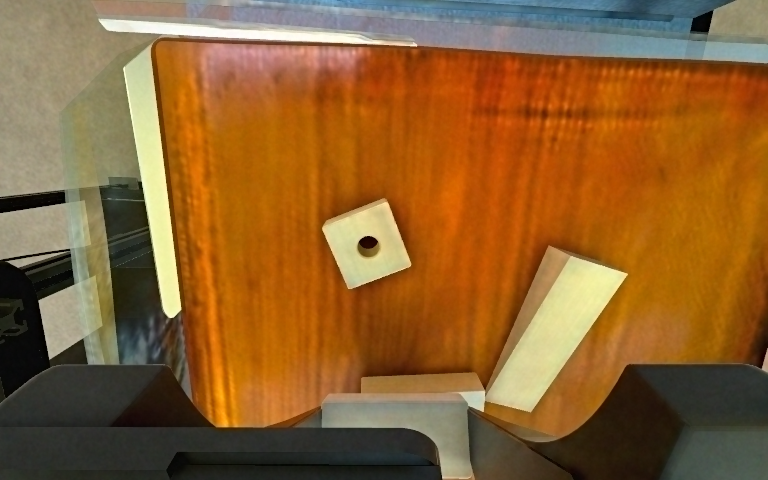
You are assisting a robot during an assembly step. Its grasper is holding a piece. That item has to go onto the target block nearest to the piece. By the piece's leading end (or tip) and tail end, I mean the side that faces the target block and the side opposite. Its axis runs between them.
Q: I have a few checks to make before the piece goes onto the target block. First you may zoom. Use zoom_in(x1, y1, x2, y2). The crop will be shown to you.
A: zoom_in(190, 190, 480, 480)
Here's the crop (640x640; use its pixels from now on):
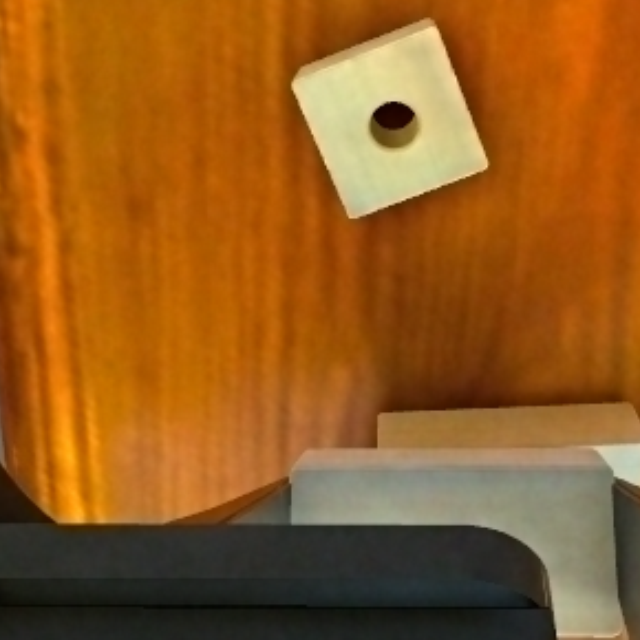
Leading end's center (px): [451, 523]
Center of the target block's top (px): [514, 505]
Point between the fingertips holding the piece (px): [445, 496]
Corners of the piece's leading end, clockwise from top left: [303, 447], [599, 447], [606, 602], [299, 601]
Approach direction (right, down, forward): [-0.05, -0.24, 0.97]
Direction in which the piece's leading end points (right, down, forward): [0.02, 0.21, 0.98]
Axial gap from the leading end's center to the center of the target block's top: 12 mm
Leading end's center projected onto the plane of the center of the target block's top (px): [446, 480]
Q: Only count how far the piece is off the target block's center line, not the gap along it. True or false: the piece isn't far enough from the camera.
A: True
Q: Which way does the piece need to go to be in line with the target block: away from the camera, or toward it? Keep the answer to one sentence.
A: It needs to go away from the camera.
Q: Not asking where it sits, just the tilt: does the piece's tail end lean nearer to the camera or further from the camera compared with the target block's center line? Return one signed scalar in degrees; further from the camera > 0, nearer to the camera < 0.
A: -26
